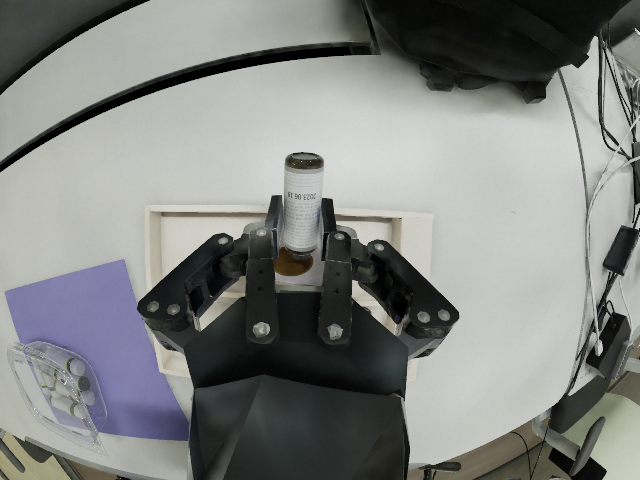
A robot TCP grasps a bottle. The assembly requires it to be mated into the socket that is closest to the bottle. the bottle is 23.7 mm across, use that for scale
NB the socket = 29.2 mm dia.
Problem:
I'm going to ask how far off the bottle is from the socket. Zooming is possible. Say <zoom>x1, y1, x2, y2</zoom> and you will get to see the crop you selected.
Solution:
<zoom>180, 110, 400, 330</zoom>
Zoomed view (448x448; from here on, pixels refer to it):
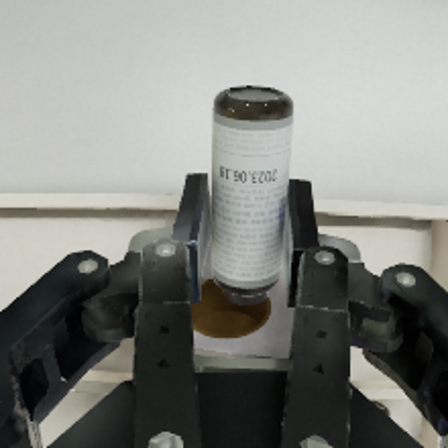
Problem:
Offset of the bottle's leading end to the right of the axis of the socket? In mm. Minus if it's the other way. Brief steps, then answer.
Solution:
Leading end at (245,291), socket at (225,306)
Gap along the axis ≈ 7.0 mm
Pushed straight in, it lands at (245,306)
Its miss has a component of 19.5 px right
Scale that way ≈ 2.85 px/mm
Offset = 19.5 / 2.85 = 6.8 mm
=> 6.8
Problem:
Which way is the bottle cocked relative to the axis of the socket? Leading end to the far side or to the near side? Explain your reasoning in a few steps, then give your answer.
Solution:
If it were straight, the bottle would be seen about 49° from end-on
It's seen about 55° from end-on
Its tail end leans 55 - 49 = 6° to the far side, so its leading end points to the near side
=> near side
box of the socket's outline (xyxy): [184, 279, 267, 335]
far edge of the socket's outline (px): (226,279)
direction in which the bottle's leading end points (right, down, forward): [-0.07, 0.84, 0.53]
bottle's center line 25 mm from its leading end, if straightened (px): (247,231)
